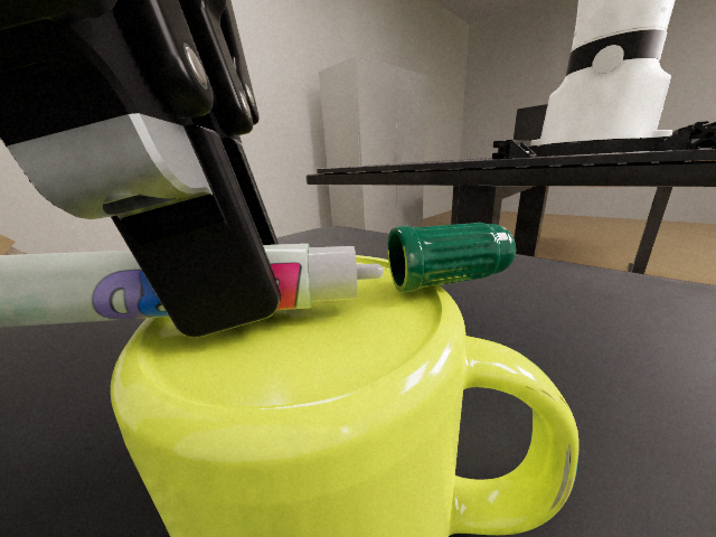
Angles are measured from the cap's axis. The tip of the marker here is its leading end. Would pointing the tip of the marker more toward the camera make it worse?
Yes
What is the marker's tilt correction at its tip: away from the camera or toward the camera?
The tip needs 2° away from the camera.
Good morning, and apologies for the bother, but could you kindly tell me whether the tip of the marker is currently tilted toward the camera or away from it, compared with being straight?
Toward
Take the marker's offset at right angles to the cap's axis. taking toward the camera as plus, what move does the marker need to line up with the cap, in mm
-6 mm
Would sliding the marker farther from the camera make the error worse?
No
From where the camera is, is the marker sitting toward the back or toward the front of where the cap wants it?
front
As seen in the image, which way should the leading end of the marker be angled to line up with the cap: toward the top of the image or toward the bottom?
top
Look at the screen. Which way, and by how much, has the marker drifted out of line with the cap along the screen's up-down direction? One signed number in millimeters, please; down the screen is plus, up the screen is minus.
+3 mm
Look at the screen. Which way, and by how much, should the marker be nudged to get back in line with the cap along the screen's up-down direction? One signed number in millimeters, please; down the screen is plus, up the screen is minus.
-3 mm
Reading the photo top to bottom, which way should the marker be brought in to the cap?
Toward the top
